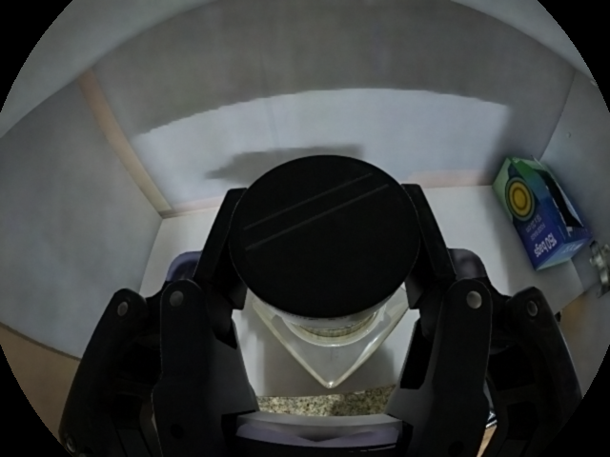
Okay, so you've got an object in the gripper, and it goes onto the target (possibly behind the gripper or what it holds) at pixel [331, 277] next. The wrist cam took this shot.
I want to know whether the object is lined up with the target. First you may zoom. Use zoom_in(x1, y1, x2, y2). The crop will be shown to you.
zoom_in(210, 120, 460, 370)
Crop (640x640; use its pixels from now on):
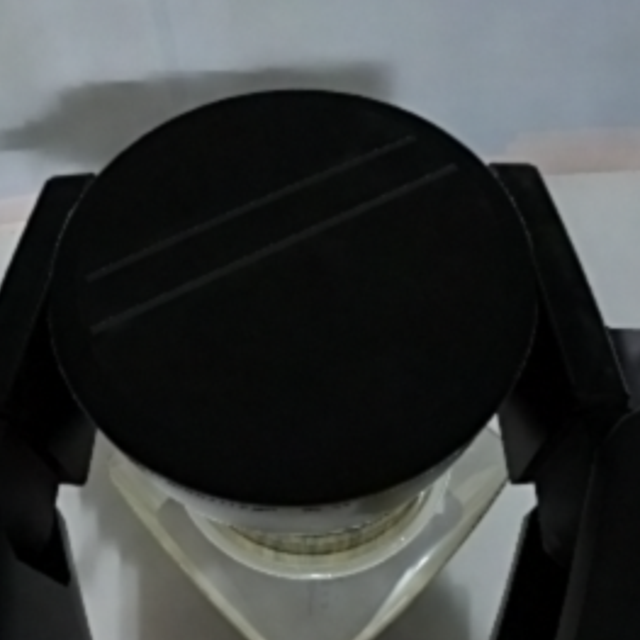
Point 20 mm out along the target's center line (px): (312, 343)
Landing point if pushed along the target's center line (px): (298, 402)
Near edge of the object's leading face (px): (296, 536)
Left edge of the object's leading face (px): (99, 333)

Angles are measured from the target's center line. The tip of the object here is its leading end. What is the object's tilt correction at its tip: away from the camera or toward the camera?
The tip needs 3° toward the camera.

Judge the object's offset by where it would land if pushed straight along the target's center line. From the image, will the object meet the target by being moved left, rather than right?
No

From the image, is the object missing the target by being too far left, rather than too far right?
Yes
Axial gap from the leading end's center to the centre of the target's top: 24 mm
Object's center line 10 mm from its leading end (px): (292, 289)
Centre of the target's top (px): (312, 402)
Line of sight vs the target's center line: 24°
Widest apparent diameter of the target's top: 285 px
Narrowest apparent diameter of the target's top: 257 px
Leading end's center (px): (294, 329)
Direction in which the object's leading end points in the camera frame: [0.10, 0.55, 0.83]
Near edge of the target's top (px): (314, 545)
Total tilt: 3°
